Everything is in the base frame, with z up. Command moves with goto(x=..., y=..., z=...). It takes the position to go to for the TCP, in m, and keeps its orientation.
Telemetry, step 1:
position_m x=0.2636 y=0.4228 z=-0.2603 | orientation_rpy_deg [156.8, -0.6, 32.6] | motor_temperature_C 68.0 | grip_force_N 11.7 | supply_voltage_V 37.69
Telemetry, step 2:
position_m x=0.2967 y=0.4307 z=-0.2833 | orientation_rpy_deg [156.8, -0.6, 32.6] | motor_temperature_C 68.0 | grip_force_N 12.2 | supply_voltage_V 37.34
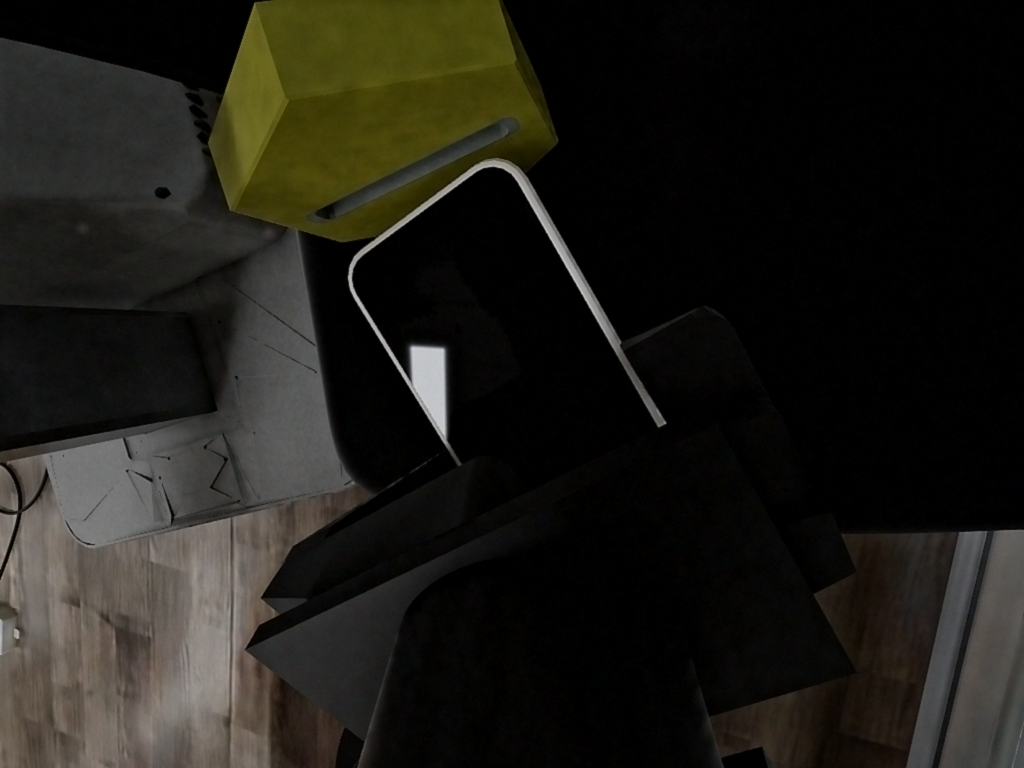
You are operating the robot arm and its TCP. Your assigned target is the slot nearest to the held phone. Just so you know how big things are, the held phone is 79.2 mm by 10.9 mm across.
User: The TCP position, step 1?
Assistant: x=0.2636 y=0.4228 z=-0.2603
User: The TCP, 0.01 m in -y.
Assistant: goto(x=0.2967, y=0.4207, z=-0.2833)
